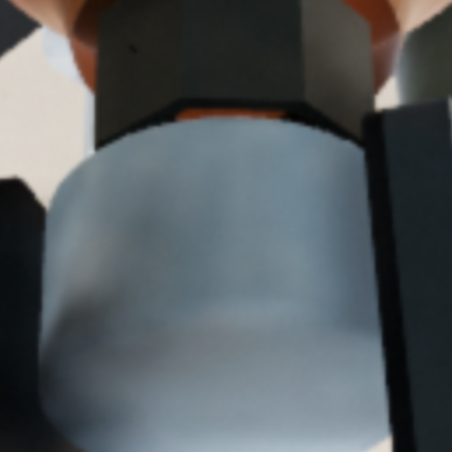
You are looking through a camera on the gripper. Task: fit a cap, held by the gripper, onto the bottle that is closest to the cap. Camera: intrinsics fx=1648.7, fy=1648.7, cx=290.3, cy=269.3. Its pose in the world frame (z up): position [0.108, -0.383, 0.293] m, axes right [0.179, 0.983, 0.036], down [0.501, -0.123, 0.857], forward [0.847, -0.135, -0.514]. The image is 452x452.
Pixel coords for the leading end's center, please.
(228, 218)

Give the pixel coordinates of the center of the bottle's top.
(233, 183)

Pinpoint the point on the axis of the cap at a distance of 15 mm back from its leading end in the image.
(232, 381)

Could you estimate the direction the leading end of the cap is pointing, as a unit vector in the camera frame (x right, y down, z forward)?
[-0.04, -0.85, 0.52]

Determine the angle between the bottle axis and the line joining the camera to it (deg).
56°

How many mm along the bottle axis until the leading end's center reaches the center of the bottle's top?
1.9 mm

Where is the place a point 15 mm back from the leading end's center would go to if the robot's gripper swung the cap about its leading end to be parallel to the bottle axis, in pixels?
(231, 382)

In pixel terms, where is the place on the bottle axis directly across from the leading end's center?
(234, 203)

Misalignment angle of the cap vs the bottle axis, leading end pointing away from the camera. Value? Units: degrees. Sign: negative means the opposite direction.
0

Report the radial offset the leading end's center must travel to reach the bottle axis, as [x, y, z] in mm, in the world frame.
[-2.2, 1.0, 0.0]

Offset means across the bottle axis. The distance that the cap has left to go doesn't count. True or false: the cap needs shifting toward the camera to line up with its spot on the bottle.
True

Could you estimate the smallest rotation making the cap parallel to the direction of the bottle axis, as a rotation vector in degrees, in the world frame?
[0, 0, 0]

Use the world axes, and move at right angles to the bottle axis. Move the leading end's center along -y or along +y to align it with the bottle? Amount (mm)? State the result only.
+y, 1.0 mm

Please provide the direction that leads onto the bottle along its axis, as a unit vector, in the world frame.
[0.00, 0.00, -1.00]
